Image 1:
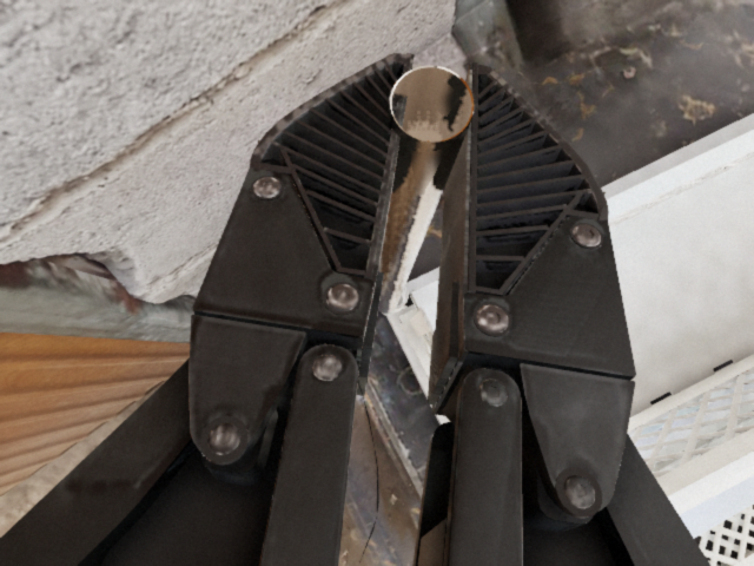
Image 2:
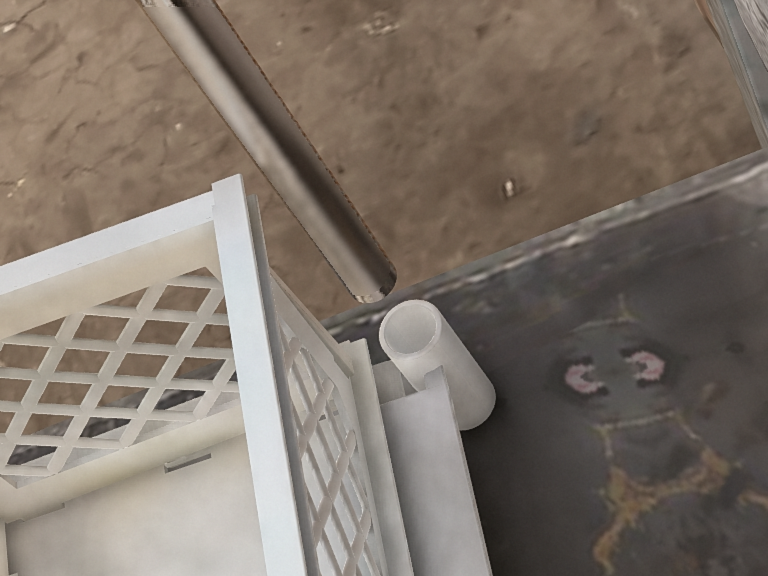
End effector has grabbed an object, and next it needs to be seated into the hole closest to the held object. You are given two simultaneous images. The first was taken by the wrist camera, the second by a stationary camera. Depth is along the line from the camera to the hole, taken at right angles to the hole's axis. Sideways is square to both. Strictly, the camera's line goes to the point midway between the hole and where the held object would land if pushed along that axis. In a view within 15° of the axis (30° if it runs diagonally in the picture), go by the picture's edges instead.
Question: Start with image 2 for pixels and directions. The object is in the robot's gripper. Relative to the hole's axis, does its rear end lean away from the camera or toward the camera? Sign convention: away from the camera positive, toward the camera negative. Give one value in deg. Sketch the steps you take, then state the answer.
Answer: If it were straight, the object would be seen about 36° from end-on
It's seen about 34° from end-on
Its rear end leans 36 - 34 = 2° toward the camera, so its leading end points away from the camera
Answer: -2
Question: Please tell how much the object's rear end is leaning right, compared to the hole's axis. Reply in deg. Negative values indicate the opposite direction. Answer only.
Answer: 1
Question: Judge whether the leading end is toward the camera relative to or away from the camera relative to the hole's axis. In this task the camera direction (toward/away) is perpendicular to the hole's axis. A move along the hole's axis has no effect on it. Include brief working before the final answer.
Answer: Leading end at (371, 279), hole at (410, 328)
Gap along the axis ≈ 19.3 mm
Pushed straight in, it lands at (394, 309)
Its miss has a component of 25.3 px away from the camera
Scale that way ≈ 2.75 px/mm
Offset = 25.3 / 2.75 = 9.2 mm
Answer: Away
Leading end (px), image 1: (385, 301)
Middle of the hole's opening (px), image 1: (393, 294)
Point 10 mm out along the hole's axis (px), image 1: (394, 292)
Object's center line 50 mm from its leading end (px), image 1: (389, 287)
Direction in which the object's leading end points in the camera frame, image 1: [-0.02, 0.19, 0.98]
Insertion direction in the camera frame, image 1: [-0.01, 0.16, 0.99]
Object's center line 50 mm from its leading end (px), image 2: (313, 196)
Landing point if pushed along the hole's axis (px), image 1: (384, 304)
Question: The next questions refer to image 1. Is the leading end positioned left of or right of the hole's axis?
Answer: Left
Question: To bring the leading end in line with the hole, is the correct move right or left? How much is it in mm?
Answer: Right, 6.2 mm
